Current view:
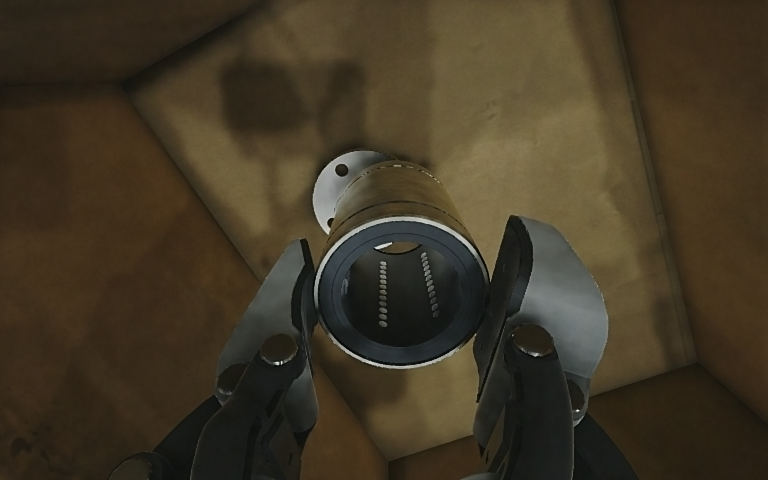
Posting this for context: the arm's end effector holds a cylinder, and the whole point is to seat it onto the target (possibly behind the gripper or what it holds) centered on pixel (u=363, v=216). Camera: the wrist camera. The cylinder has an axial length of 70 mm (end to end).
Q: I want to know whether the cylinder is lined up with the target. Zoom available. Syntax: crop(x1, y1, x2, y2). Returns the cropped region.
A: crop(290, 100, 510, 320)
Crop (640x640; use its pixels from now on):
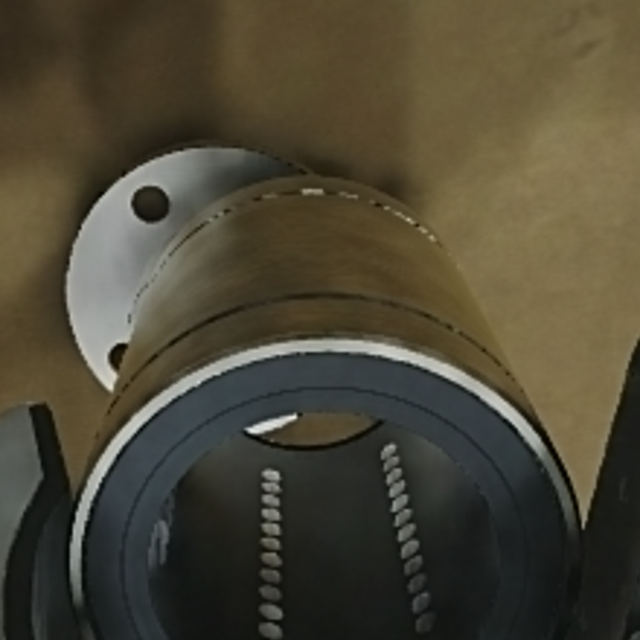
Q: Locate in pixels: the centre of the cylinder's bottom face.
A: (305, 340)
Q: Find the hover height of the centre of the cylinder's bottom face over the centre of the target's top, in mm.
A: 10.2
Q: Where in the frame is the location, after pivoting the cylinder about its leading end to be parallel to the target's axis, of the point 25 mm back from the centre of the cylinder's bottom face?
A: (310, 404)
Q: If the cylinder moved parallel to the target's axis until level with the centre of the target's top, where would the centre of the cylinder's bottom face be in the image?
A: (304, 318)
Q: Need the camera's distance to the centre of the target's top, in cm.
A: 18.9 cm
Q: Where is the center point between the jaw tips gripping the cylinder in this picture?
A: (328, 431)
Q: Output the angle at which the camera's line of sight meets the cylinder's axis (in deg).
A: 19.7
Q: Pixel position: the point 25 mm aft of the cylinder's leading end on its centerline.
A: (310, 402)
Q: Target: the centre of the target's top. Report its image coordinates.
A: (213, 337)
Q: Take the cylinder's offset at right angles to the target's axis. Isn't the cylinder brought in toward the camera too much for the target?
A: Yes
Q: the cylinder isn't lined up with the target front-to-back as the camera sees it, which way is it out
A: forward, toward the camera
